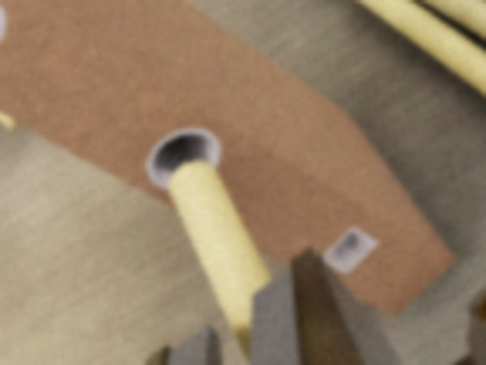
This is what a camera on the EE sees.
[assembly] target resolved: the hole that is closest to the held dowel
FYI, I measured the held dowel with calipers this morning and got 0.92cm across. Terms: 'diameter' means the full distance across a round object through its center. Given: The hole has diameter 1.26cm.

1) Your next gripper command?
Shift the held dowel 2.0 mm to the far side. Then guide it straight in.
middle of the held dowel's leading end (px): (192, 178)
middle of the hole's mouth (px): (184, 159)
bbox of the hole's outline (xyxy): [152, 133, 215, 184]
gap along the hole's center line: 7.6 mm
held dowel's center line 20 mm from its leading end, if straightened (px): (230, 252)
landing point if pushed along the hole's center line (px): (179, 153)
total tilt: 2 degrees
